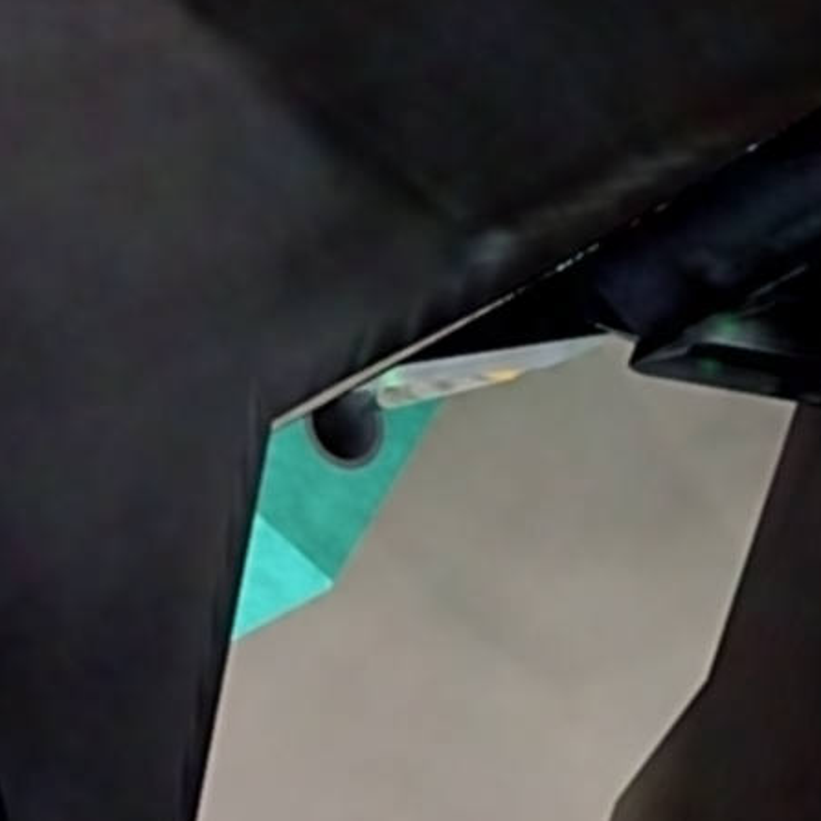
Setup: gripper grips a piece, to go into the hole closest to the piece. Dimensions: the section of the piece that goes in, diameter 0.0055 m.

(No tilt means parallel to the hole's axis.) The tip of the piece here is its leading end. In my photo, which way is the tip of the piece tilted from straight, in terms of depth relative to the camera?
Away from the camera

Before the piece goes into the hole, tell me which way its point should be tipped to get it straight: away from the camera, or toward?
Toward
